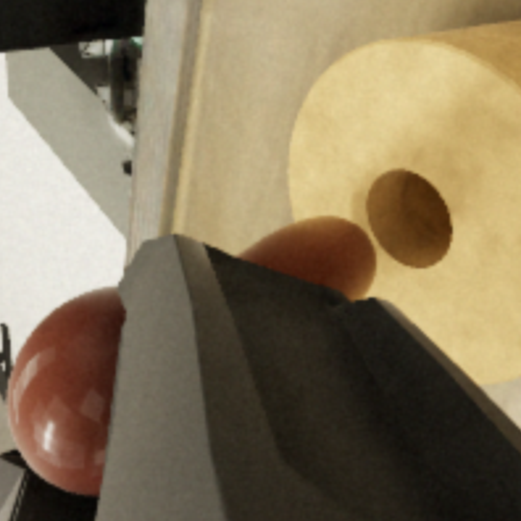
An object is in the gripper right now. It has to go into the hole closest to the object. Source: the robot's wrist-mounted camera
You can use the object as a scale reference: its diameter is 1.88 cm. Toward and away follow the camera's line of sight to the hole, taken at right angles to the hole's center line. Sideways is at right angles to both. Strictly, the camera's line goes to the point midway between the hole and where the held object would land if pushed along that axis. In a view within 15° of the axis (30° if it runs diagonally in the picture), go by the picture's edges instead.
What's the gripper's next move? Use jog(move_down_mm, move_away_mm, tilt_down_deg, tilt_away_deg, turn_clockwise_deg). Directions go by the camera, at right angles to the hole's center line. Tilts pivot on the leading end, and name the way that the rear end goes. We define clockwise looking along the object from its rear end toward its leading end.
jog(-0.5, -12.1, -1, 27, 0)
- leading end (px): (338, 258)
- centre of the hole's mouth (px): (406, 219)
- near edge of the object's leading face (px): (373, 239)
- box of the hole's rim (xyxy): [366, 169, 452, 268]
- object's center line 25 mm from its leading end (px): (286, 287)
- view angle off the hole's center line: 41 deg

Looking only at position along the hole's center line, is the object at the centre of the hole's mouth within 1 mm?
no
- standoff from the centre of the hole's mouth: 10.0 mm
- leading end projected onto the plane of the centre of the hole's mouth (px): (369, 241)
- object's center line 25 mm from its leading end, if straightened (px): (238, 310)
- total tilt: 27 deg
